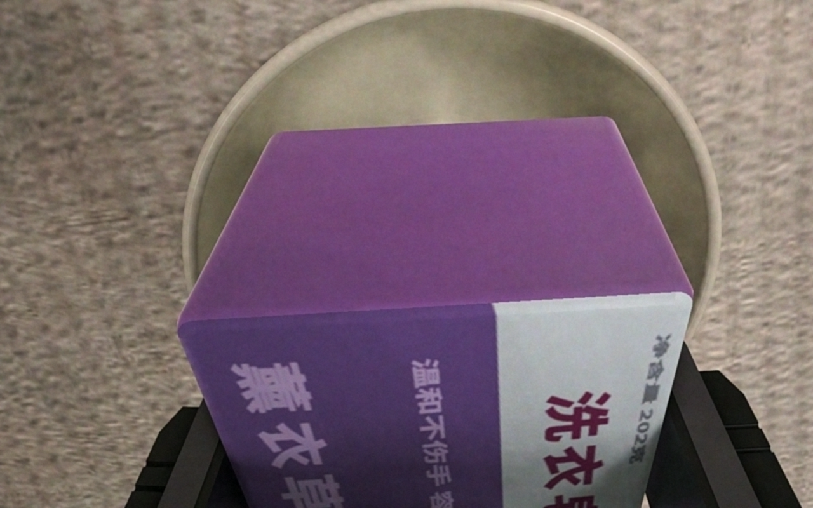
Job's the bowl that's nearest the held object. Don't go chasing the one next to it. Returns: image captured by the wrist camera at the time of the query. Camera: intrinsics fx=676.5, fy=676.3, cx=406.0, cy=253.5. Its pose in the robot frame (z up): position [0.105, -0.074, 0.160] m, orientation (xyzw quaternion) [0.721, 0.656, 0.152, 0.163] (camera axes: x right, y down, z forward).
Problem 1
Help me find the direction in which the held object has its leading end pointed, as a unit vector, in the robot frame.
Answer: [-0.21, -0.02, -0.98]
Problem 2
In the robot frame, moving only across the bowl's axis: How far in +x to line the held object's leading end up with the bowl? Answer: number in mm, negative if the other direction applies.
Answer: 8
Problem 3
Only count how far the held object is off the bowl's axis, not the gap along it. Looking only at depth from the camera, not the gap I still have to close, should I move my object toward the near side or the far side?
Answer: Toward the far side.
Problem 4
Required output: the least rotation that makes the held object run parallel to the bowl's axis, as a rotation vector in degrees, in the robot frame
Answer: [1, -12, 0]
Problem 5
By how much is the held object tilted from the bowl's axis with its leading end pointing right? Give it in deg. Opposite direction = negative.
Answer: 0
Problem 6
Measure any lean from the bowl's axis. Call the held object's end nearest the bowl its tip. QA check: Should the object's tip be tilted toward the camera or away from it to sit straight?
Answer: The tip should be tilted 12° away from the camera.
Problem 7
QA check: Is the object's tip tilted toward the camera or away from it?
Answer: The tip is tilted 12° toward the camera.
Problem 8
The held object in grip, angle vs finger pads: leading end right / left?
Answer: left
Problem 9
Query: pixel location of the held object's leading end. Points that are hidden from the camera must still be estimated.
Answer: (449, 275)
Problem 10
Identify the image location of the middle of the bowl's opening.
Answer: (451, 277)
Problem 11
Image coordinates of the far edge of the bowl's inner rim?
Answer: (478, 469)
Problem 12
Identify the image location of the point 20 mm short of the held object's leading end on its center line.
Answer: (459, 347)
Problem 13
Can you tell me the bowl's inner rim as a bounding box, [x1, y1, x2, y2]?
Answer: [194, 10, 711, 471]
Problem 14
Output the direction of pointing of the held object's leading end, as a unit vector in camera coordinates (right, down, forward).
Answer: [-0.04, -0.61, 0.79]
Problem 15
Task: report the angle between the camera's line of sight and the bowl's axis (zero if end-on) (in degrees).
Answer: 28
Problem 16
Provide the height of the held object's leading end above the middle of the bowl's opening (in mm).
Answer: 15
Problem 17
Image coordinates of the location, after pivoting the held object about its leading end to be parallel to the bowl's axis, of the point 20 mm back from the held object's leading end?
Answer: (456, 328)
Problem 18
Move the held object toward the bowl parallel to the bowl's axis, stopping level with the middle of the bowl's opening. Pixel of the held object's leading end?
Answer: (445, 245)
